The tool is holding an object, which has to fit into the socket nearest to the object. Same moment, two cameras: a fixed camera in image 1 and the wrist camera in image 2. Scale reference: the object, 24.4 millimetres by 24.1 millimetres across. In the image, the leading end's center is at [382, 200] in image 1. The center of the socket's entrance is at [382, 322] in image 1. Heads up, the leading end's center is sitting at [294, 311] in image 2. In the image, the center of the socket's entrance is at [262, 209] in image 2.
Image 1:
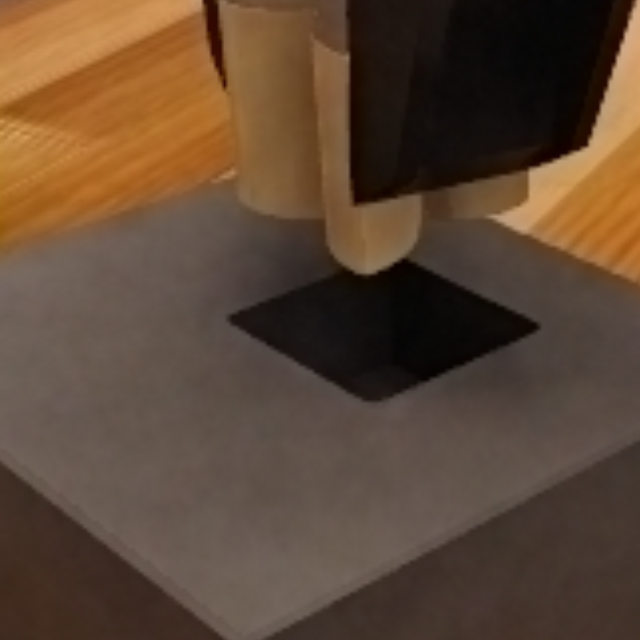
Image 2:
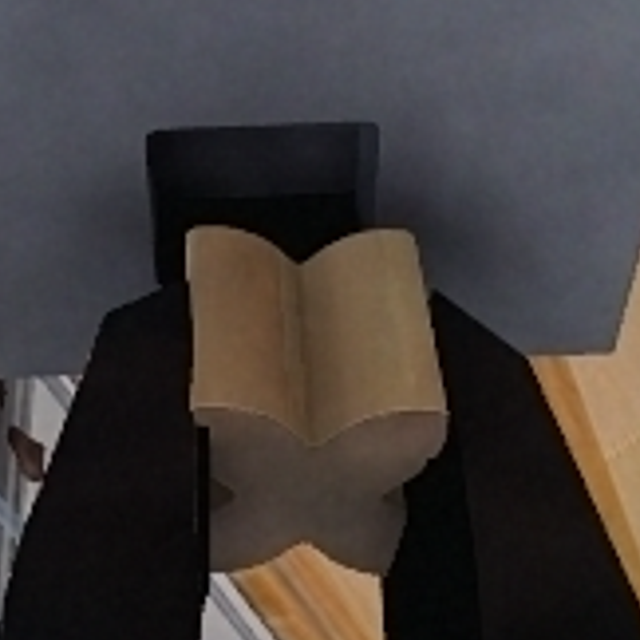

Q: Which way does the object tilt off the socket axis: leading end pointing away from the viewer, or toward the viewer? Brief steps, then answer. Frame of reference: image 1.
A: Leading end at [382, 200]
10 mm back along its center line: [377, 120]
If it were straight, that would be at [382, 117]
The difference has a component of 2.9 px toward the viewer
At about 3.26 px/mm, that's 2.9 / 3.26 = 0.9 mm
Its tail end leans asin(0.9 / 10) = 5° that way, so its leading end points away from the viewer
Final answer: away
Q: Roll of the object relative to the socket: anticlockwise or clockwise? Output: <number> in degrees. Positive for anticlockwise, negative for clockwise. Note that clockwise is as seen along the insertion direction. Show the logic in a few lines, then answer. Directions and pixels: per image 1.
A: Across its leading end, its midline runs from [295, 238] to [464, 164]
Matched to the socket, that would run from [298, 240] to [460, 162]
So it's rolled about 3° clockwise
Final answer: -3
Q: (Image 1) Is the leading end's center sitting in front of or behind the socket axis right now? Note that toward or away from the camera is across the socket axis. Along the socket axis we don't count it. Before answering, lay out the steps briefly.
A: Image 1: leading end at [382, 200], socket at [382, 322]
Image 2: leading end at [294, 311], socket at [262, 209]
Let g be the gap along the axis, d the offset away from image 1's camera, and s the offset to the right in image 1
s ≈ -0.1 mm
In image 1 it looks 13.6 mm out along the axis: 0.89 g + 0.46 d = 13.6
In image 2 it looks 2.5 mm across the axis (right is positive): 0.7 d - 0.71 s = 2.5
Solving: g = 13.5 mm, d = 3.5 mm
Final answer: behind
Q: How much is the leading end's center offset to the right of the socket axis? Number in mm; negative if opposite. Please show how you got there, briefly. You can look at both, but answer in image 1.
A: Leading end at [382, 200], socket at [382, 322]
Gap along the axis ≈ 13.6 mm
Pushed straight in, it lands at [381, 308]
Its miss has a component of 1.1 px to the left
Scale that way ≈ 8.75 px/mm
Offset = 1.1 / 8.75 = 0.1 mm
Final answer: -0.1
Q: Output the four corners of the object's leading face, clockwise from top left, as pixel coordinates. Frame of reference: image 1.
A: [232, 200], [398, 131], [535, 200], [363, 280]
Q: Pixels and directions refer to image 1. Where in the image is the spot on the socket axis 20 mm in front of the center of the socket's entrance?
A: [383, 159]
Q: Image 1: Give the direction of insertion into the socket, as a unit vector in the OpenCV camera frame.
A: [0.00, 0.94, 0.35]
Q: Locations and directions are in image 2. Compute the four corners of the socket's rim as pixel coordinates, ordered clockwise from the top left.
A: [143, 129], [381, 120], [369, 280], [156, 289]
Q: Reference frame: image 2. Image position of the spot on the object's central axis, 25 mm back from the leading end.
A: [308, 493]
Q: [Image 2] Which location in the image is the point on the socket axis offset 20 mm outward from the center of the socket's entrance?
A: [274, 345]
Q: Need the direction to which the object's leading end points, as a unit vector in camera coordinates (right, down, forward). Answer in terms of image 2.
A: [0.00, -0.59, 0.81]
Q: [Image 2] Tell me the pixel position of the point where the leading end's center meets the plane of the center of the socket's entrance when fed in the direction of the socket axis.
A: [285, 221]
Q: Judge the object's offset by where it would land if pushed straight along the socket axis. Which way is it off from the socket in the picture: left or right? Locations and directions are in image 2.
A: Right
